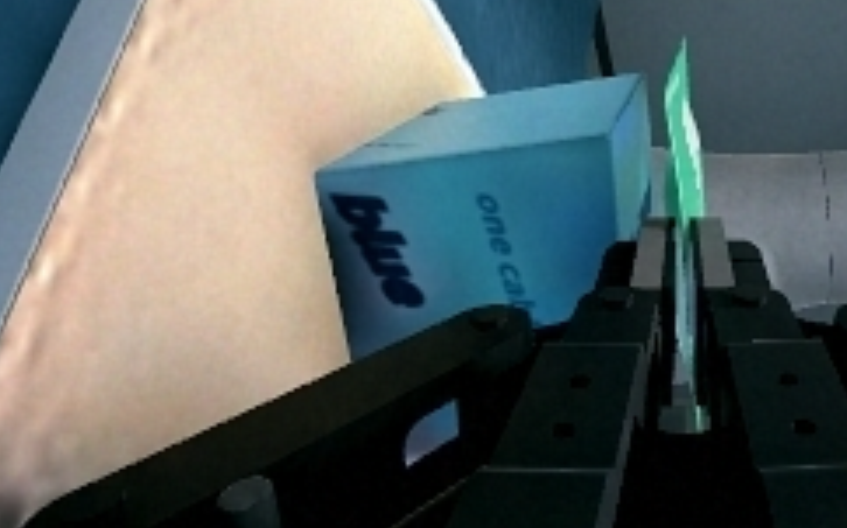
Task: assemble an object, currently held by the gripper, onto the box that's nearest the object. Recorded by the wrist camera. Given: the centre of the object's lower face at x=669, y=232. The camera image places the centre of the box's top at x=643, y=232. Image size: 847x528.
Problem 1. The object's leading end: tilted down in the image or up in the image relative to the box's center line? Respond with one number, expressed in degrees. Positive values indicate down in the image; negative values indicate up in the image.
0

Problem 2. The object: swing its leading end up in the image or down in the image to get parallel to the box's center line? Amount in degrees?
0 degrees

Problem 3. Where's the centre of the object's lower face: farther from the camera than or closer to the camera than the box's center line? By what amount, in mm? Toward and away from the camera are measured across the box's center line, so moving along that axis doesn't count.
Hard to tell from this view: somewhere between 16.0 mm closer and 14.0 mm farther. A closer look or another angle would help.

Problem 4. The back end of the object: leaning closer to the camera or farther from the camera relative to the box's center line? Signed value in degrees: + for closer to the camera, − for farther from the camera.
-1

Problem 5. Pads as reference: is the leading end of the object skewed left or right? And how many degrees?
Unclear from this view: probably between 92 degrees left and 48 degrees left. I'd look again from closer, or from another side.

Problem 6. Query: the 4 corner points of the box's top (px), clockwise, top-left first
x=646, y=71, x=665, y=298, x=640, y=439, x=608, y=126

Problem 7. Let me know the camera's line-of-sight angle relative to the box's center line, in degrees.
83

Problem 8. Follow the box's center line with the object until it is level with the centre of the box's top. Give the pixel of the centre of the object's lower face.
x=643, y=234

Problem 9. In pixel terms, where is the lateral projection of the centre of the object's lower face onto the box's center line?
x=669, y=231
